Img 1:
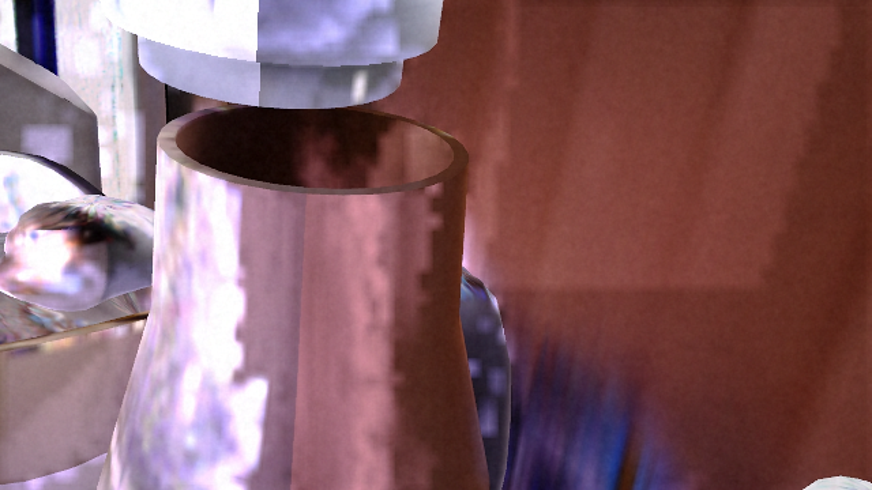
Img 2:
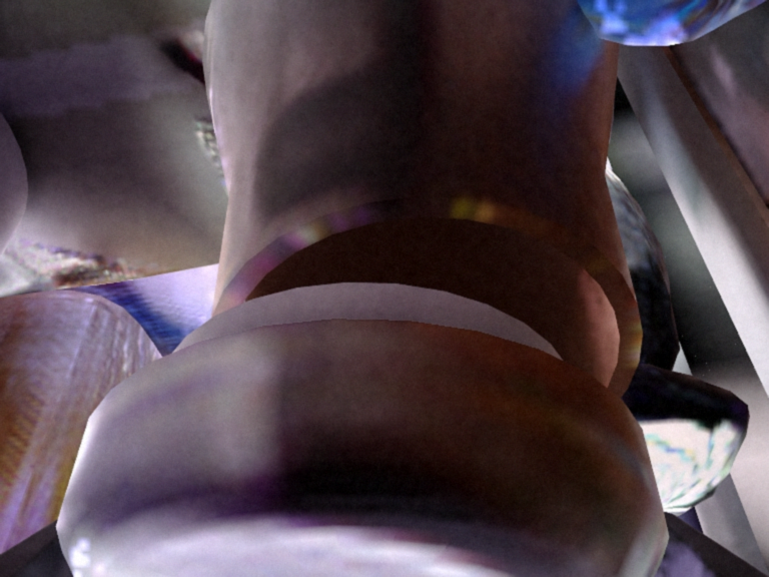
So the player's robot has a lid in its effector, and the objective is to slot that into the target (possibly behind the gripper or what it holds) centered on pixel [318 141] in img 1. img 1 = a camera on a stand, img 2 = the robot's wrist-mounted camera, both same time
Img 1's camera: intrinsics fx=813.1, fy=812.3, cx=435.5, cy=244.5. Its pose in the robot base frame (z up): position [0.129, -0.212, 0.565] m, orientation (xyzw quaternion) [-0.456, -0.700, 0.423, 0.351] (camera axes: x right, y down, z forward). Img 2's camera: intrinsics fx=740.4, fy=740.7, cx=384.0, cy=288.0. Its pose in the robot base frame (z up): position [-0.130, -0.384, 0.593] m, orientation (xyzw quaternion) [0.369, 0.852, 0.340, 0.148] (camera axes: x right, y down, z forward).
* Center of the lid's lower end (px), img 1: [274, 64]
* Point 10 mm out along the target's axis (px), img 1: [320, 103]
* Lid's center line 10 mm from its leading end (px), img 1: [276, 25]
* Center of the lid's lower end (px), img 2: [367, 418]
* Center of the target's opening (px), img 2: [423, 369]
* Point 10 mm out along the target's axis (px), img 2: [425, 412]
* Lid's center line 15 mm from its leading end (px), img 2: [365, 506]
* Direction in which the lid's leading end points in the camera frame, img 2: [0.00, -0.75, 0.66]
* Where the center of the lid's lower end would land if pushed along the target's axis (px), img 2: [369, 336]
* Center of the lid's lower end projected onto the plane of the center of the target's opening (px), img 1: [272, 131]

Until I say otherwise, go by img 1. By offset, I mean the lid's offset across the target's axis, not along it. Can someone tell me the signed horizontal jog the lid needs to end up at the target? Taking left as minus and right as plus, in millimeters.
+12.0 mm

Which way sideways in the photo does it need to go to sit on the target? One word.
right

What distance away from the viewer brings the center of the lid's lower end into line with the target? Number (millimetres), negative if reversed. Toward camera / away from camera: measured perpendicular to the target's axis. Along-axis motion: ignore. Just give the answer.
-6.1

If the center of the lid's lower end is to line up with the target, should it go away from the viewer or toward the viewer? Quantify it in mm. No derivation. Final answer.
Toward, 6.1 mm

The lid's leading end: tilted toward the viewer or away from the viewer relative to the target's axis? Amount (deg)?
Away, 5°

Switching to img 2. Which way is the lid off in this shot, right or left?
It's off to the left.

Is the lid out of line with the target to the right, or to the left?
left

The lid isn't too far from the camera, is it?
No, it isn't.

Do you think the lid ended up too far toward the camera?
Yes
